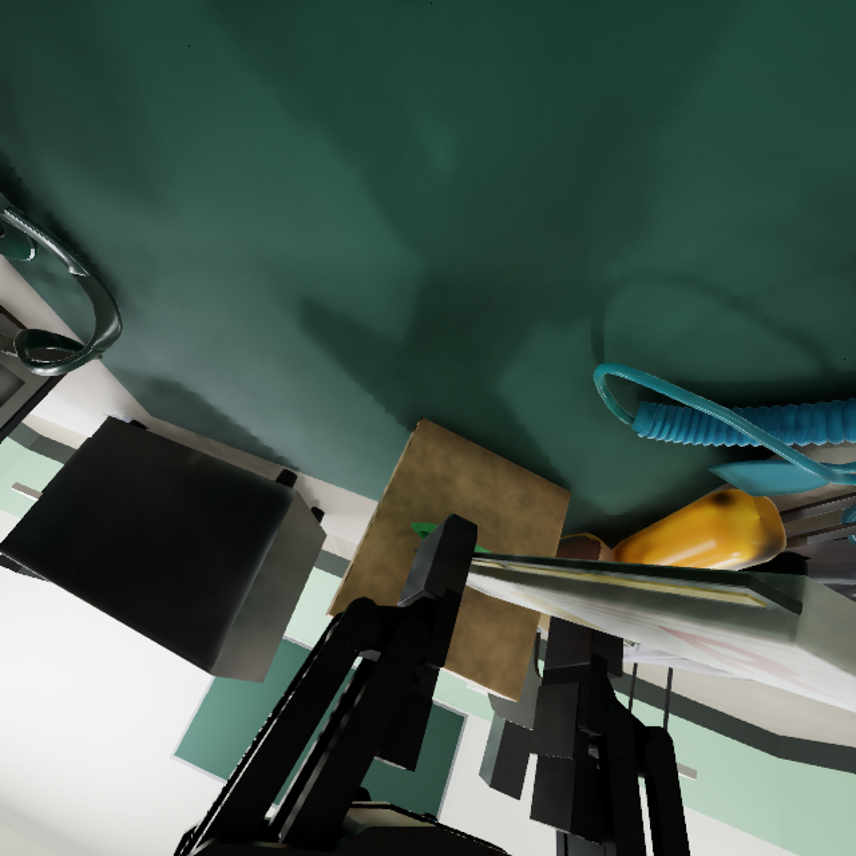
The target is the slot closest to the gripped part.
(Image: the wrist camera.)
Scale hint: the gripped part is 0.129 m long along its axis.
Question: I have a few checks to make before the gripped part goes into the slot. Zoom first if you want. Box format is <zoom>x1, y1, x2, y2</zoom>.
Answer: <zoom>390, 390, 690, 690</zoom>
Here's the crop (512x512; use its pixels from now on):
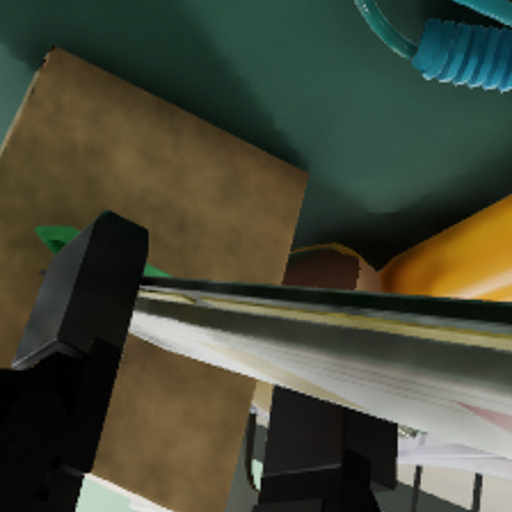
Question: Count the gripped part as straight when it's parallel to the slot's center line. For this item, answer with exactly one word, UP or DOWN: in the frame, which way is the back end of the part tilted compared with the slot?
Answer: DOWN
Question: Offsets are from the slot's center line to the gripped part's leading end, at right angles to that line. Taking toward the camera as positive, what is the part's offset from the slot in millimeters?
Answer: 5.0 mm
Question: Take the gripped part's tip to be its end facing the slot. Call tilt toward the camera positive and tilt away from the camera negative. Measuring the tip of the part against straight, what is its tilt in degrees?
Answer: -6°
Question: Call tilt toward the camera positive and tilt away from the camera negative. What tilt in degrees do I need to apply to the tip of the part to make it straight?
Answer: +6°
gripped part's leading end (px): [106, 304]
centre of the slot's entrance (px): [109, 264]
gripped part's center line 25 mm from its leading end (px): [147, 312]
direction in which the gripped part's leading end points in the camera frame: [-0.23, 0.23, 0.94]
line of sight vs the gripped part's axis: 17°
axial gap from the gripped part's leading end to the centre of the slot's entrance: 2.5 mm
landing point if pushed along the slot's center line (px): [102, 305]
